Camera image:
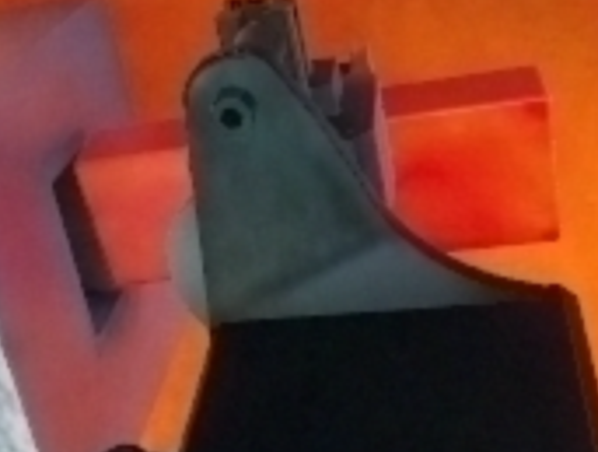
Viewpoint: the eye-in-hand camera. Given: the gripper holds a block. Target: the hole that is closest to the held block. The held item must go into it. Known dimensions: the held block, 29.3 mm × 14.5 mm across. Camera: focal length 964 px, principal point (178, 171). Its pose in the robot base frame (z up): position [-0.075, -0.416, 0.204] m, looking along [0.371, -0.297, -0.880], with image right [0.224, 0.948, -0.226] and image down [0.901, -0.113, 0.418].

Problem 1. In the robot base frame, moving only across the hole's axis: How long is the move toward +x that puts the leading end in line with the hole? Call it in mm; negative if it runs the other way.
3.1

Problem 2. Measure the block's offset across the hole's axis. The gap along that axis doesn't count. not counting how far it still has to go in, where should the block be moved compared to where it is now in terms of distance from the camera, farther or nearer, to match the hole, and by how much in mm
nearer, 5.4 mm

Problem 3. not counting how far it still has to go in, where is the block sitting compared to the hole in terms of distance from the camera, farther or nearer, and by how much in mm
farther, 5.4 mm

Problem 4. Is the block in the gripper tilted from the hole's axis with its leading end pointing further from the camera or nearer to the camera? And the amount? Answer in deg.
nearer, 1 deg

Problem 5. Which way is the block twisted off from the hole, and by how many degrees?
Counterclockwise, 5°

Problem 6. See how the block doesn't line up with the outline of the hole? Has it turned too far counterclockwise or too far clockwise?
counterclockwise

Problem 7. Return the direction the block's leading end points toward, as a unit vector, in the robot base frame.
[0.00, -1.00, 0.03]

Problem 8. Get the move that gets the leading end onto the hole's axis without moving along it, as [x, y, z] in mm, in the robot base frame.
[3.1, 0.0, 7.5]

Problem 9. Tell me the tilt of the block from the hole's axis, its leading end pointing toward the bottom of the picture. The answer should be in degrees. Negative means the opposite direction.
1

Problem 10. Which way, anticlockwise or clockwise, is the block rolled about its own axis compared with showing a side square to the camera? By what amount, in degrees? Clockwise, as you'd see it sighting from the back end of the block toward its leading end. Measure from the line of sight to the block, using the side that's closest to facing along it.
anticlockwise, 28 deg

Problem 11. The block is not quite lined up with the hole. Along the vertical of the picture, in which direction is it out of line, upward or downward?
Upward

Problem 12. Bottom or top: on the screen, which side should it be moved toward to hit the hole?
bottom
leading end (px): (100, 209)
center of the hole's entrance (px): (90, 240)
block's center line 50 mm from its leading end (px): (347, 178)
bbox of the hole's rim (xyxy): [50, 144, 123, 339]
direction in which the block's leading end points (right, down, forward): [-0.95, 0.13, 0.27]
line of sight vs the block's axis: 69 deg

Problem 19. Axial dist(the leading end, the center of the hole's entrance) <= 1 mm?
yes
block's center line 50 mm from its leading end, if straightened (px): (347, 182)
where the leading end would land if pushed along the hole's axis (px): (97, 209)
